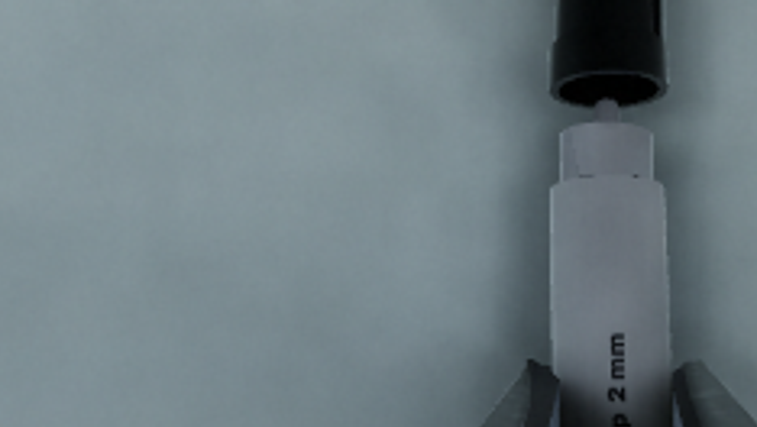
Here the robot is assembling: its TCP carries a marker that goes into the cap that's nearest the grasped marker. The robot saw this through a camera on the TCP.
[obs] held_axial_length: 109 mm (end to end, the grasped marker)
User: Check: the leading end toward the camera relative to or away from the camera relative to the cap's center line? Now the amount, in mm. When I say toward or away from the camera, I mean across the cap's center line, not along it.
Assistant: 1.6 mm away
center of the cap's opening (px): (608,90)
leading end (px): (606,99)
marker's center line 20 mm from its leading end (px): (610,239)
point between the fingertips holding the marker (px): (610,356)
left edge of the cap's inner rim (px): (558,92)
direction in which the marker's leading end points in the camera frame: [-0.02, -0.96, 0.29]
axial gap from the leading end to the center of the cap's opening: 0.7 mm
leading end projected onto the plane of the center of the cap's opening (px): (606,94)
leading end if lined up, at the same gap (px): (609,95)
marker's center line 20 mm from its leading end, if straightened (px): (610,239)
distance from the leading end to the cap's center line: 1.6 mm
